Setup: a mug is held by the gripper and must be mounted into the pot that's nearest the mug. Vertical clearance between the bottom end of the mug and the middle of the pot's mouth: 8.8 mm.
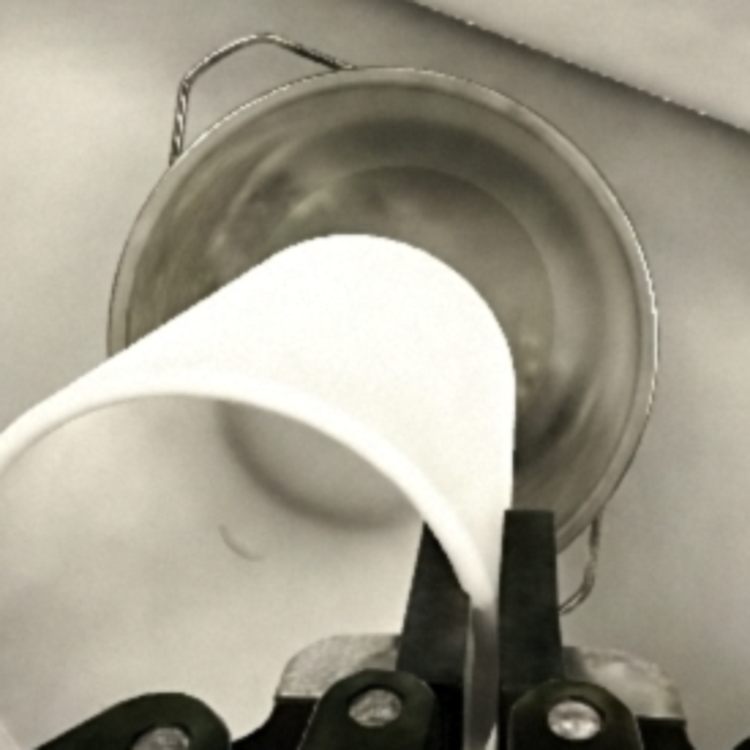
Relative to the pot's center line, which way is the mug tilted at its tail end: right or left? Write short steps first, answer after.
Leading end at (360, 384)
50 mm back along its center line: (290, 507)
If it were straight, that would be at (324, 435)
The difference has a component of 36.2 px left
At about 6.44 px/mm, that's 36.2 / 6.44 = 5.6 mm
Its tail end leans asin(5.6 / 50) = 6° that way, so its leading end points right
So: left
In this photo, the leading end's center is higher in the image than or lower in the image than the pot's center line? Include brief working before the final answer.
Leading end at (360, 384), pot at (383, 343)
Gap along the axis ≈ 8.8 mm
Pushed straight in, it lands at (365, 378)
Its miss has a component of 34.6 px down in the image
Scale that way ≈ 4.58 px/mm
Offset = 34.6 / 4.58 = 7.6 mm
So: lower
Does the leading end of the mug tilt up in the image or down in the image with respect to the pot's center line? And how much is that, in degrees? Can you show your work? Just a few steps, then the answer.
Leading end at (360, 384)
50 mm back along its center line: (290, 507)
If it were straight, that would be at (324, 435)
The difference has a component of 74.6 px down in the image
At about 6.41 px/mm, that's 74.6 / 6.41 = 11.6 mm
Its tail end leans asin(11.6 / 50) = 13° that way, so its leading end points up in the image
So: up, 13 deg
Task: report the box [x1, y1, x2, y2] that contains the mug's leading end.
[211, 234, 514, 523]
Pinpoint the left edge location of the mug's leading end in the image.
(211, 377)
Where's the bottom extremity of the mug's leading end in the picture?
(368, 523)
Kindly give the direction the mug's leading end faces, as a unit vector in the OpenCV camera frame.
[0.11, -0.25, 0.96]
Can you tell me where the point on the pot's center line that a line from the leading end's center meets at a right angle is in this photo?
(379, 348)
